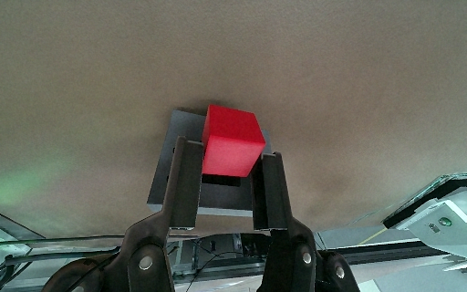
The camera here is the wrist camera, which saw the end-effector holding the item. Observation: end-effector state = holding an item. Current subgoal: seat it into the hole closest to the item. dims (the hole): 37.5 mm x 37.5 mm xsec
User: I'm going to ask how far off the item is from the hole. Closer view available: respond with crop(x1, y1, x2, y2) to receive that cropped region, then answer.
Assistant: crop(170, 110, 270, 210)
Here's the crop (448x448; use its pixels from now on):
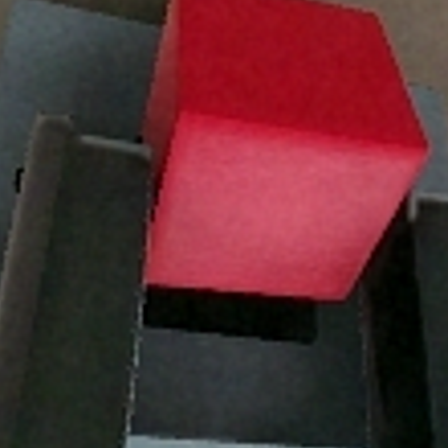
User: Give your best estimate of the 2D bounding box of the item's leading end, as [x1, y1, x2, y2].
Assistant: [133, 134, 346, 304]
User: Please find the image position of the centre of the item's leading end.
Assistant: [237, 214]
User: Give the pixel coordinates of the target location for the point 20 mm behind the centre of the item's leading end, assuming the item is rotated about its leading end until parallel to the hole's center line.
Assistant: [271, 158]
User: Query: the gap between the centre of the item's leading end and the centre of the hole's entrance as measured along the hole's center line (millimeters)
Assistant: 10.7
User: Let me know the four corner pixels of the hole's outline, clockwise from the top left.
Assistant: [135, 134], [313, 166], [316, 345], [108, 322]
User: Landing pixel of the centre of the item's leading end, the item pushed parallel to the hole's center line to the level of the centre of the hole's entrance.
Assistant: [221, 238]
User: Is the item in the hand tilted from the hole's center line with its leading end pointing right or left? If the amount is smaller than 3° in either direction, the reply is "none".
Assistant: none
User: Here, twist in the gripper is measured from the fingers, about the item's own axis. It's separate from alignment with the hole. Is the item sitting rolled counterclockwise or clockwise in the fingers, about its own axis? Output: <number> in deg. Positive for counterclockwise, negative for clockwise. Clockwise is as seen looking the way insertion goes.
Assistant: 2
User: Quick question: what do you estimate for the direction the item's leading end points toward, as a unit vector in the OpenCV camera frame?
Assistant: [-0.29, 0.72, 0.64]
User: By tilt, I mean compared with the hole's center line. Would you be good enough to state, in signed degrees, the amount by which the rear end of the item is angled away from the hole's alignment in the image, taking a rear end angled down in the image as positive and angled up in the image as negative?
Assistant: -17°
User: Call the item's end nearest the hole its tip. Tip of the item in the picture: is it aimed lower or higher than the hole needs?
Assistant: lower
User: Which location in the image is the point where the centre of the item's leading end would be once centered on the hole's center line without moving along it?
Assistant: [237, 211]
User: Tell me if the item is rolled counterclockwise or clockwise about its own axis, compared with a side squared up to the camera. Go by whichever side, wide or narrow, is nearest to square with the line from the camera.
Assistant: Counterclockwise
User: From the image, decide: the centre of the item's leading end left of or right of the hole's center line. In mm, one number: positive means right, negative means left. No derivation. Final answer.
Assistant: -0.1
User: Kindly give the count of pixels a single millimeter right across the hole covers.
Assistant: 5.2
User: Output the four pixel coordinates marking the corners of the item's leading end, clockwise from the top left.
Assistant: [140, 134], [314, 159], [346, 304], [133, 287]
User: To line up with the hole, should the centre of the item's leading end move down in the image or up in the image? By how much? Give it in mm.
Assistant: 0.4 mm up
